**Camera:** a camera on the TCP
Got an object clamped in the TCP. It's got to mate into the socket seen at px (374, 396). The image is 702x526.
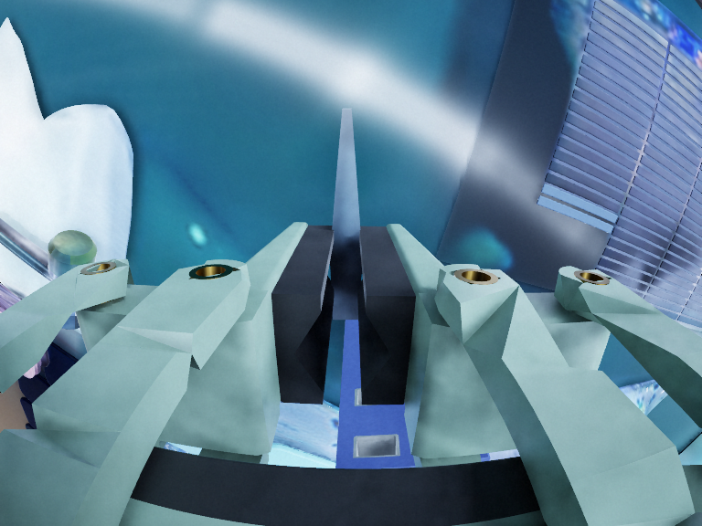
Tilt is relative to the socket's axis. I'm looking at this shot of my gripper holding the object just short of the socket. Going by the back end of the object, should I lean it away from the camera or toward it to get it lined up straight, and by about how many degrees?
Away from the camera, 3°
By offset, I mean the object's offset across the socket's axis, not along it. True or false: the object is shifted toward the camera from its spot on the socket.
False
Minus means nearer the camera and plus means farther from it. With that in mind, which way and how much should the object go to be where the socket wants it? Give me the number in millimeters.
-7.1 mm
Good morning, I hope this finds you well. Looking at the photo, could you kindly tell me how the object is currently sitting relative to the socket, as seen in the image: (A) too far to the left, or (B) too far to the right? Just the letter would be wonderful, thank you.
A
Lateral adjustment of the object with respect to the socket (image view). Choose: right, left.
Right
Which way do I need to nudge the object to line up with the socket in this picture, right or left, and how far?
Right, 7.2 mm
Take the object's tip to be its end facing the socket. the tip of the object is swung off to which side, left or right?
left
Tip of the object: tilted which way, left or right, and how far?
5° to the left
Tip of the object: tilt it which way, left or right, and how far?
5° to the right
